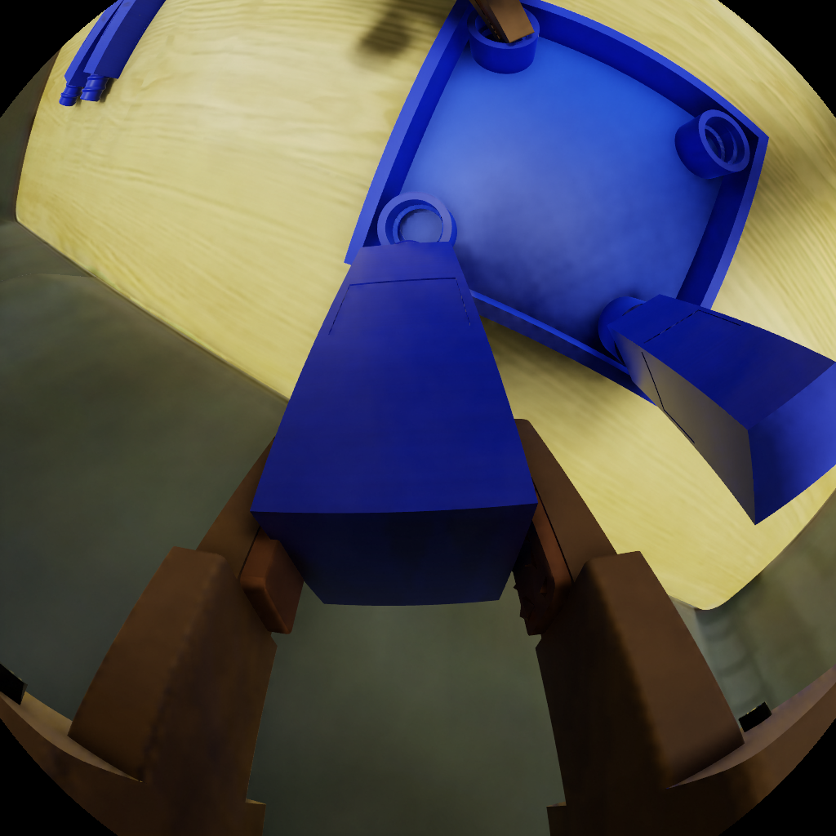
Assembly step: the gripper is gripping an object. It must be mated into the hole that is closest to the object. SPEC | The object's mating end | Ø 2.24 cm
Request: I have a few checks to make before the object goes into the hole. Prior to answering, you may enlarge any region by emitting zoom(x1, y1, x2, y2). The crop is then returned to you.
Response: zoom(270, 160, 510, 400)
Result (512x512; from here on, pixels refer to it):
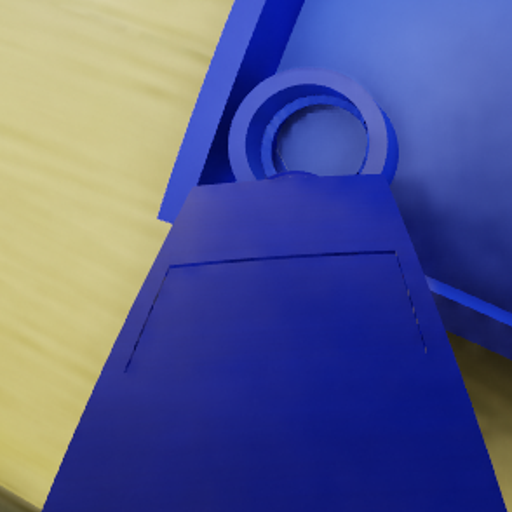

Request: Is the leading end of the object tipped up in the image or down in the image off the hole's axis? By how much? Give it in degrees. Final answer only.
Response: Up, 16°

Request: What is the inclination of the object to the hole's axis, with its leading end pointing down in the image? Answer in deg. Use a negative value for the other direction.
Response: -16

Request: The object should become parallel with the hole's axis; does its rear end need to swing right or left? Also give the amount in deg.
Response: Left, 11°

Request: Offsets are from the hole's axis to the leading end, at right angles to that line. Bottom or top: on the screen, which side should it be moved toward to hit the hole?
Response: top

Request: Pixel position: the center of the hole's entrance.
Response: [306, 143]

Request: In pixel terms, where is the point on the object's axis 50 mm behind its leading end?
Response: [291, 329]

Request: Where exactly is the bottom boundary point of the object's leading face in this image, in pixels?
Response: [295, 268]

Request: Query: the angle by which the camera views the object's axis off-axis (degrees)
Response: 17°

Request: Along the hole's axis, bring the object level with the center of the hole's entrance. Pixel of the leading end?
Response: [301, 219]

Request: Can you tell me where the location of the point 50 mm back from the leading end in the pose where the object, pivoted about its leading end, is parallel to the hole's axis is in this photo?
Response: [210, 225]

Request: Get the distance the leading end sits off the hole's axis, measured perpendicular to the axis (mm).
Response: 15 mm
